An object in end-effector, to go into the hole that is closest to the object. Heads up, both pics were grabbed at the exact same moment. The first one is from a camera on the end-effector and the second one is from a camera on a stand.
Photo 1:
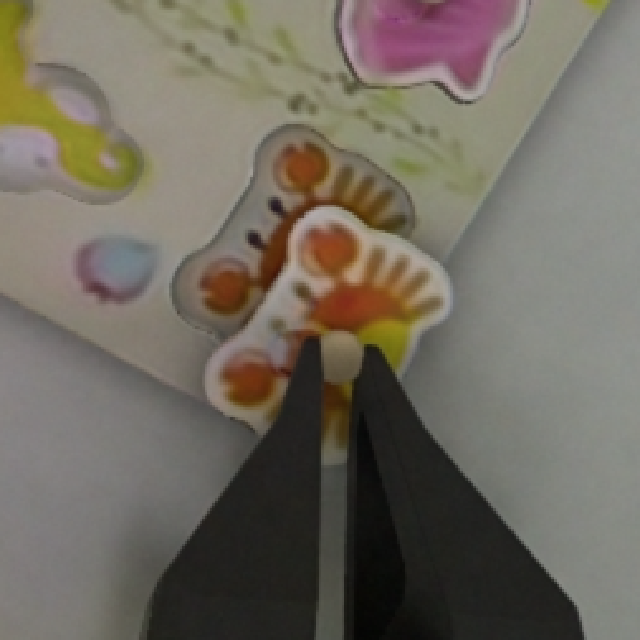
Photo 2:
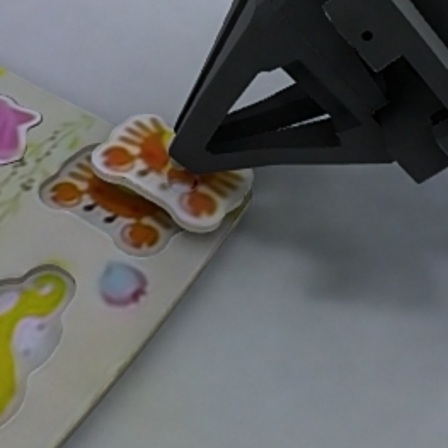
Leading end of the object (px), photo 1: [328, 335]
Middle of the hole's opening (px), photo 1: [295, 253]
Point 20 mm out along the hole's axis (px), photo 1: [304, 258]
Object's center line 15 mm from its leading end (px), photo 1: [335, 352]
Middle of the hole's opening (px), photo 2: [120, 195]
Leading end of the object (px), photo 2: [171, 171]
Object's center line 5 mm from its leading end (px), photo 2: [174, 162]
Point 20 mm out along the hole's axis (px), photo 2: [121, 156]
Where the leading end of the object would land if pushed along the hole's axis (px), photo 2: [170, 184]
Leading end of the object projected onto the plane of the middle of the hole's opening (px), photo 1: [324, 330]
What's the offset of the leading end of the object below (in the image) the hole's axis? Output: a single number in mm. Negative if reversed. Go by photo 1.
19.4
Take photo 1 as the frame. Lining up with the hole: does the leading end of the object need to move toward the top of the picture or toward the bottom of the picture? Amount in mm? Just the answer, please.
Up, 19.4 mm
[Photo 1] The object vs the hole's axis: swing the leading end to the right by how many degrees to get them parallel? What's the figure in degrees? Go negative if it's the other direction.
-2
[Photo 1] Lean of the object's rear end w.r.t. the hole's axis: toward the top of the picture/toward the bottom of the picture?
Down
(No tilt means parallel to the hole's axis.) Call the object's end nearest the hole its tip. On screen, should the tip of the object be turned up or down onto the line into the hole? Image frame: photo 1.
down
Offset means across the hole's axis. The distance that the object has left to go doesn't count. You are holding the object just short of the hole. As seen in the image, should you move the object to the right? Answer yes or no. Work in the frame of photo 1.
No
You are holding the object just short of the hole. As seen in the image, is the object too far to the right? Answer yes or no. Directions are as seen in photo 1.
Yes
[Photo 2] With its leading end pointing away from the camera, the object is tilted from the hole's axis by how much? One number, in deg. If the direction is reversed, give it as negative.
2
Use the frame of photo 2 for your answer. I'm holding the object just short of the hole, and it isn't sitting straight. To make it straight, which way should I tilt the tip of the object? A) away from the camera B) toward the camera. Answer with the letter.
B
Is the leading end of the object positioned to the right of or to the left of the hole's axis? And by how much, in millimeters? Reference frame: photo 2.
Right, 19.3 mm
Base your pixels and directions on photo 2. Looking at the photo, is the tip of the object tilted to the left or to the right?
To the left.
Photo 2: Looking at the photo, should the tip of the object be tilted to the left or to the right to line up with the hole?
To the right.
